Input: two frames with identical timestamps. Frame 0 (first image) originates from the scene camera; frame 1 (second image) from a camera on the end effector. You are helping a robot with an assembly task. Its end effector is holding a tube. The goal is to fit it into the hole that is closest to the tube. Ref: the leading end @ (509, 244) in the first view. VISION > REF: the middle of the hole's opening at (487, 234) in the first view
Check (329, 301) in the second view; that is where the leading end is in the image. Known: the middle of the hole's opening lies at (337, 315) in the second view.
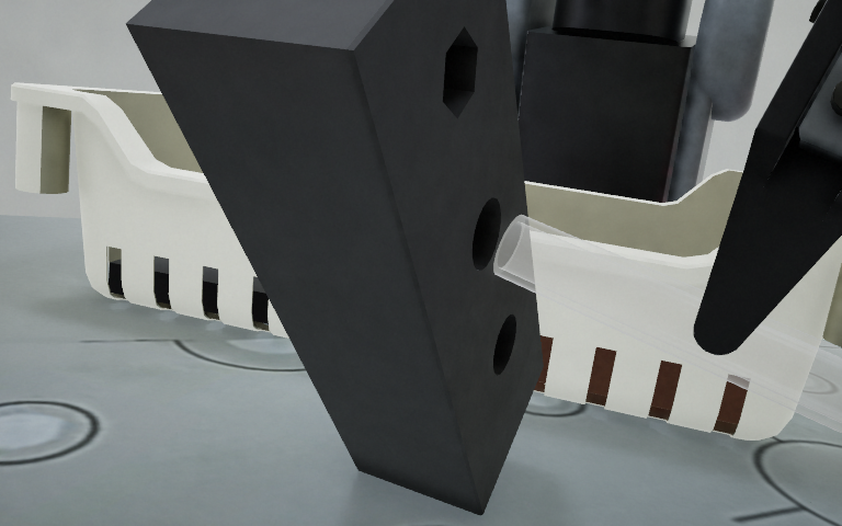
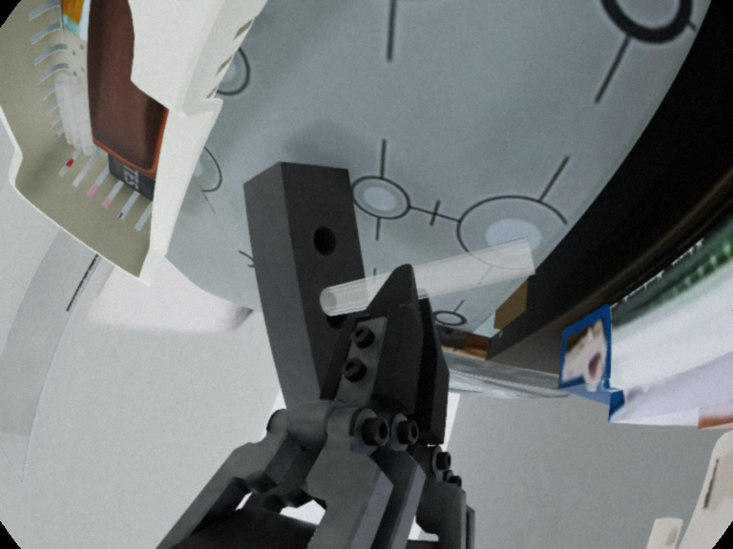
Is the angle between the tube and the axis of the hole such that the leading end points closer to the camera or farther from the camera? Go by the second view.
closer
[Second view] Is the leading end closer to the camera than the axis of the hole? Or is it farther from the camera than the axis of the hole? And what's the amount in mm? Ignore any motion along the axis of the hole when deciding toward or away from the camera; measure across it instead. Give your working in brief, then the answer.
The second view: leading end at (329, 301), hole at (337, 315)
The first view: leading end at (509, 244), hole at (487, 234)
Let g be the gap along the axis, d the offset away from the second view's camera, and s the offset downward in the second view
s ≈ -6.3 mm
In the second view it looks -3.9 mm out along the axis: 0.7 g + 0.71 d + 0.02 s = -3.9
In the first view it looks 4.7 mm out along the axis: 0.95 g - 0.27 d - 0.19 s = 4.7
Solving: g = 1.7 mm, d = -7.0 mm
=> closer, 7.0 mm
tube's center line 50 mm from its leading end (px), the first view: (765, 357)
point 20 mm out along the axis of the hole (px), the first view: (592, 256)
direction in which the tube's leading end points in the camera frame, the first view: [-0.84, -0.40, 0.37]
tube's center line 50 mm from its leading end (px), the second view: (431, 279)
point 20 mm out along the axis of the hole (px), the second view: (369, 316)
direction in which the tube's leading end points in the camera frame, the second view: [-0.82, 0.22, 0.53]
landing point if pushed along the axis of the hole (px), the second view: (327, 301)
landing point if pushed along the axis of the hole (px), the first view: (501, 243)
